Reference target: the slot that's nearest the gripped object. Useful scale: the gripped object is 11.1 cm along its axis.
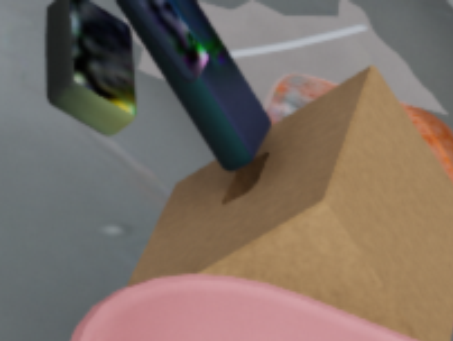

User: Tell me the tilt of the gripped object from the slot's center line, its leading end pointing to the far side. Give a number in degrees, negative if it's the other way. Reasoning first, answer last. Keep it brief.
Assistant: If it were straight, the gripped object would be seen about 77° from end-on
It's seen about 76° from end-on
Its back end leans 77 - 76 = 1° to the near side, so its leading end points to the far side
Answer: 1
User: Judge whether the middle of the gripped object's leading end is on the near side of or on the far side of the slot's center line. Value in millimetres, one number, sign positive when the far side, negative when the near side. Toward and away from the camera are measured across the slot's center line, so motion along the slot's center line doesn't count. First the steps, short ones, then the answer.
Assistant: Leading end at [251, 152], slot at [245, 178]
Gap along the axis ≈ 3.0 mm
Pushed straight in, it lands at [262, 168]
Its miss has a component of 1.2 px to the near side
Scale that way ≈ 1.5 px/mm
Offset = 1.2 / 1.5 = 0.8 mm
Answer: -0.8
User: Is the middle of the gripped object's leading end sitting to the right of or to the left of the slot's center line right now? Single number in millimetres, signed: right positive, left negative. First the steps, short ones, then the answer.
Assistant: Leading end at [251, 152], slot at [245, 178]
Gap along the axis ≈ 3.0 mm
Pushed straight in, it lands at [262, 168]
Its miss has a component of 20.3 px right
Scale that way ≈ 6.55 px/mm
Offset = 20.3 / 6.55 = 3.1 mm
Answer: 3.1
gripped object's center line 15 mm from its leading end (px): [199, 69]
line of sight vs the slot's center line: 77°
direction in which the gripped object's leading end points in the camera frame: [0.52, 0.76, 0.39]
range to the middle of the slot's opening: 40.5 cm
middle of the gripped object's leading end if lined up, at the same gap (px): [234, 163]
